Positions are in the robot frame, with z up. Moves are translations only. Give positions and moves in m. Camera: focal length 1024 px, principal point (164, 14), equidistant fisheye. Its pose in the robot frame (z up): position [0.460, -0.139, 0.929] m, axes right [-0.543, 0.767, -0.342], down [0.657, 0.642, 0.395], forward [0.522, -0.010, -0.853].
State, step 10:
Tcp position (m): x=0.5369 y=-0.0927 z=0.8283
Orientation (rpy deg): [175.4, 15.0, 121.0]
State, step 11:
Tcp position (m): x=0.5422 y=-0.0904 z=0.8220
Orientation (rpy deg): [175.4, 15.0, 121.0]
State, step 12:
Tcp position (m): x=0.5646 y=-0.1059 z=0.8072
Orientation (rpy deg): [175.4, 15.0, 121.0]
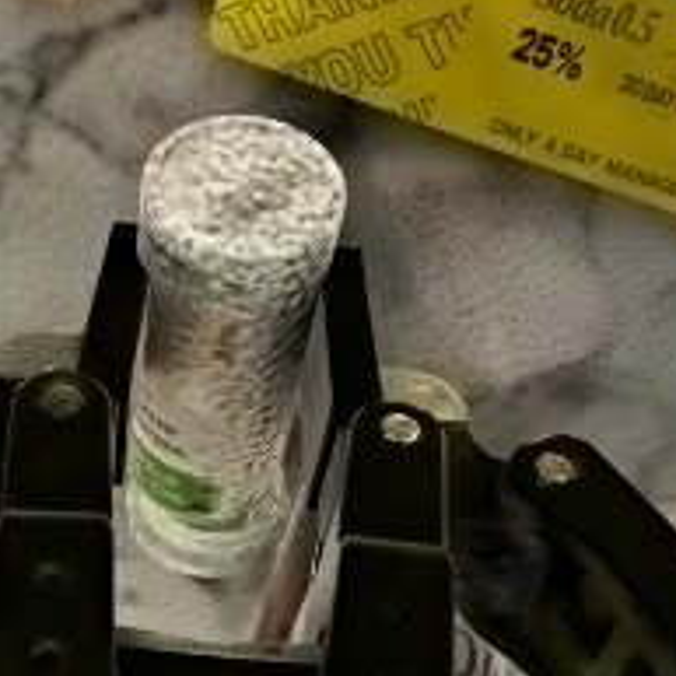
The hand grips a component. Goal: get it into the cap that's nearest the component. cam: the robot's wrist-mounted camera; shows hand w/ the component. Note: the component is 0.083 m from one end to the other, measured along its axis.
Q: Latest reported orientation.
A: [175.4, 15.0, 121.0]

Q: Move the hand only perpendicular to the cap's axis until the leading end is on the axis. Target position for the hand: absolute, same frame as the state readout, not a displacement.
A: x=0.5636 y=-0.1040 z=0.8040

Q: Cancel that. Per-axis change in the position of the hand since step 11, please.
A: x=0.0224 y=-0.0155 z=-0.0148
